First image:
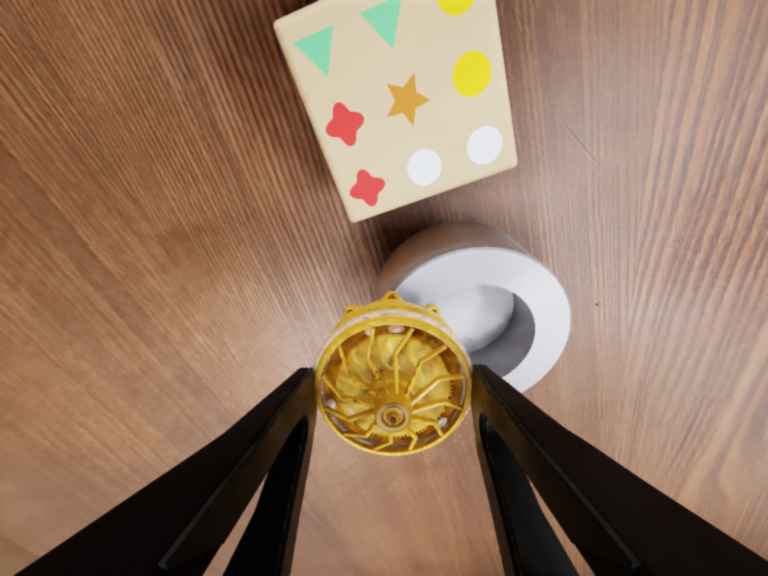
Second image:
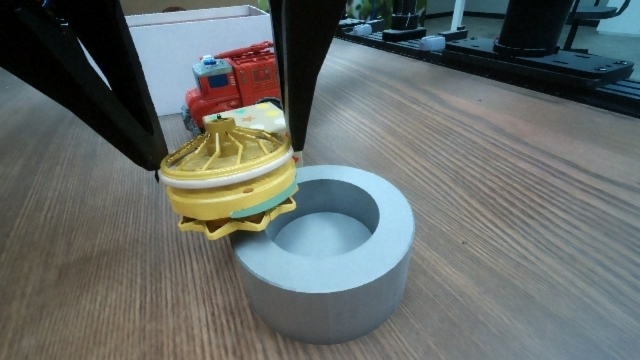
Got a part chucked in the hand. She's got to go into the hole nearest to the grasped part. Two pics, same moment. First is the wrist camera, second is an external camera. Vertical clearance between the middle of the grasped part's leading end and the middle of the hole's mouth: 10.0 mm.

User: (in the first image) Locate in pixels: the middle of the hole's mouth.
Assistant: [471, 340]

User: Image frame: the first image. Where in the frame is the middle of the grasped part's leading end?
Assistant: [391, 353]

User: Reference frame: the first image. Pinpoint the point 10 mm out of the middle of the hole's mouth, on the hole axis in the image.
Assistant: [477, 356]

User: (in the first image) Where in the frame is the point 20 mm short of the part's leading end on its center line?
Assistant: [392, 383]

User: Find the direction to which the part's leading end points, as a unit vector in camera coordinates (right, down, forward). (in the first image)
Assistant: [0.01, -0.28, 0.96]

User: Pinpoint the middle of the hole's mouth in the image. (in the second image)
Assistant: [320, 211]

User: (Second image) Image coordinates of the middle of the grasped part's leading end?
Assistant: [241, 204]

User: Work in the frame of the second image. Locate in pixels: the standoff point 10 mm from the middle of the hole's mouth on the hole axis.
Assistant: [319, 194]

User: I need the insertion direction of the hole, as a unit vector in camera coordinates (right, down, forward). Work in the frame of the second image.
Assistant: [0.06, 0.82, 0.57]

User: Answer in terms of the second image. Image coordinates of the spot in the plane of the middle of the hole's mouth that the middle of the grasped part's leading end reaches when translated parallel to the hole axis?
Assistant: [246, 222]

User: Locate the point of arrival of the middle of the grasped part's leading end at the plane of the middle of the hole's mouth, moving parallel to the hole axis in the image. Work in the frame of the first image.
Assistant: [390, 337]

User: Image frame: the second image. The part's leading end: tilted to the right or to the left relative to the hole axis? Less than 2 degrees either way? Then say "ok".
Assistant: ok

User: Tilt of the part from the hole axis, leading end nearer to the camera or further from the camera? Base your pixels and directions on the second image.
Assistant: nearer

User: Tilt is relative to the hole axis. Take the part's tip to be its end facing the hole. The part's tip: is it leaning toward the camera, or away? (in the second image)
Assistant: toward
